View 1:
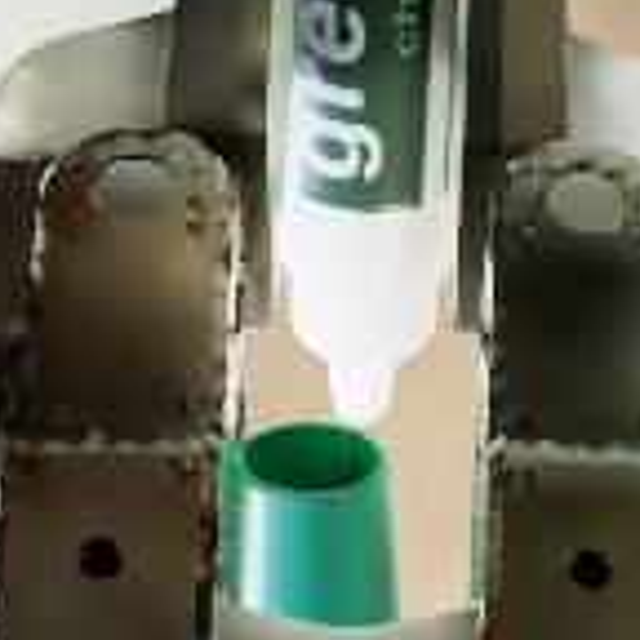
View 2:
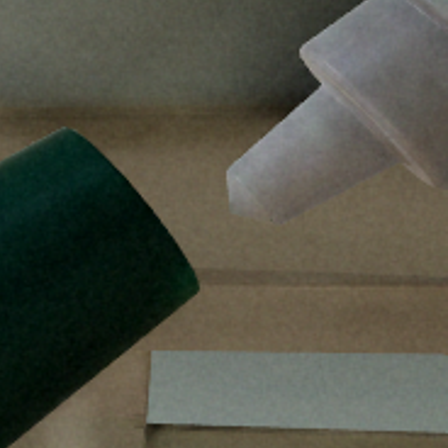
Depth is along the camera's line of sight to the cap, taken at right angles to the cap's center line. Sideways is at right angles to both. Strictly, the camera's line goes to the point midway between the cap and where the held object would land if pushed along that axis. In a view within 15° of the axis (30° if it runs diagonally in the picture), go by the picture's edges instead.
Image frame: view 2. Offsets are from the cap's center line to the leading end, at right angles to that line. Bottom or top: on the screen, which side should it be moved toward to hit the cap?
top

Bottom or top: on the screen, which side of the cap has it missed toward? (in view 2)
bottom

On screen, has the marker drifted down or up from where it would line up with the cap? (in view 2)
Down

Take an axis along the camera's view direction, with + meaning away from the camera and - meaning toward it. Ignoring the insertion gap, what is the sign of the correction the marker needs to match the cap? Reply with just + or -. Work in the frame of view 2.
+

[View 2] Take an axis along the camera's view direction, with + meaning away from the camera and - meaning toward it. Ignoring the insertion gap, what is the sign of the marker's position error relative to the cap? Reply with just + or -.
-

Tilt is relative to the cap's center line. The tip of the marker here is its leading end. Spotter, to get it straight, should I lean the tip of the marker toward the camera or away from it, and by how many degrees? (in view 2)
Toward the camera, 13.1°
